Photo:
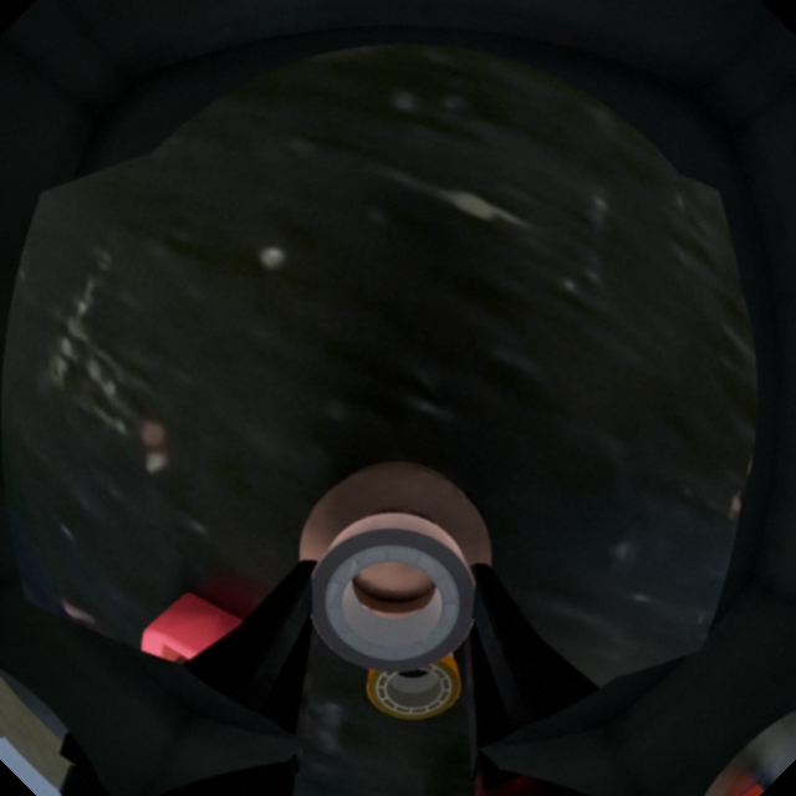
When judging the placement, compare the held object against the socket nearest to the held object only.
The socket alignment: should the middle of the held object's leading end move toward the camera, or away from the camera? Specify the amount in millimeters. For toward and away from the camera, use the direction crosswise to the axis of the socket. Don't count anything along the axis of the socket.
6.1 mm away

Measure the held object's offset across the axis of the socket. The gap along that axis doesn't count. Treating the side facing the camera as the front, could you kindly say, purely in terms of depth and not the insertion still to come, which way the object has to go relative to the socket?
Toward the back

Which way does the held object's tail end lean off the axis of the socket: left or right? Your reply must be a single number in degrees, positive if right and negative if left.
0
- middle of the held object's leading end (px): [394, 582]
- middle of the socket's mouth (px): [394, 563]
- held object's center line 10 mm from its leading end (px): [392, 595]
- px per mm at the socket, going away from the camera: 2.3
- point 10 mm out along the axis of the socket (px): [393, 572]
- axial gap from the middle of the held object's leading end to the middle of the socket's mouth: 34.4 mm
